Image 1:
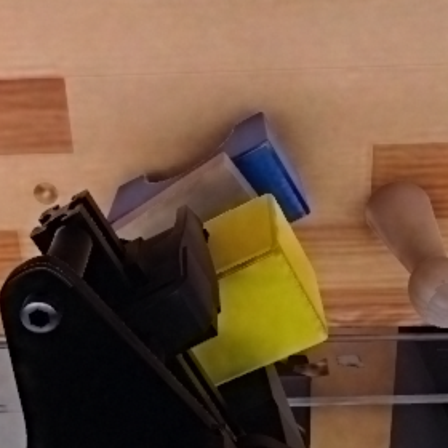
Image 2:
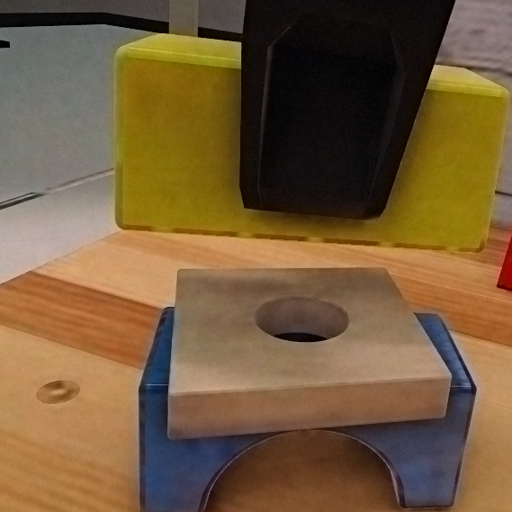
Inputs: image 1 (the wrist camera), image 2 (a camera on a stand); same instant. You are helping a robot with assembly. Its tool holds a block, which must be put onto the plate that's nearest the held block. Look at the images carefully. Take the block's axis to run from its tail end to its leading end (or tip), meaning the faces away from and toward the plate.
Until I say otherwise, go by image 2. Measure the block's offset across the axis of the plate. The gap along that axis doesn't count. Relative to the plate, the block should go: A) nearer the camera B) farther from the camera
A
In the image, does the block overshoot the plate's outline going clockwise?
Yes.
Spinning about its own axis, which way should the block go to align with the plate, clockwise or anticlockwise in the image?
It should go anticlockwise.
